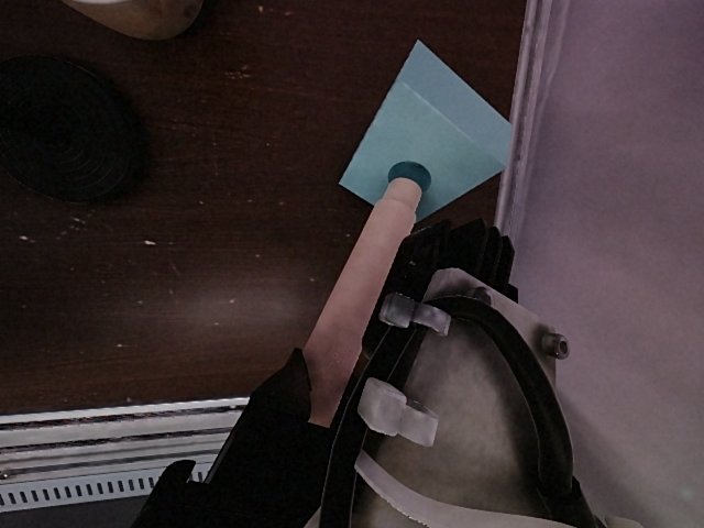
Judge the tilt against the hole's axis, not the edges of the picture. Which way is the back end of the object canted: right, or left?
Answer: It's canted left.
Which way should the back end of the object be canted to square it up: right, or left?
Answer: It should be canted right.
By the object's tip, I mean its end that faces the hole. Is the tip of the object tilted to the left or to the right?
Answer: The tip is tilted to the right.
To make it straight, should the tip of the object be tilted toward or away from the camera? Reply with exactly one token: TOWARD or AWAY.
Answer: AWAY
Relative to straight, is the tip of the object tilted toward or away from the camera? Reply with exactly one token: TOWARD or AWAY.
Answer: TOWARD
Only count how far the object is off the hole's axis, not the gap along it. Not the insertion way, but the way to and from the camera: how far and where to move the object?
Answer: 3 mm closer to the camera
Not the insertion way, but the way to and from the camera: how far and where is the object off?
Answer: 3 mm too far from the camera
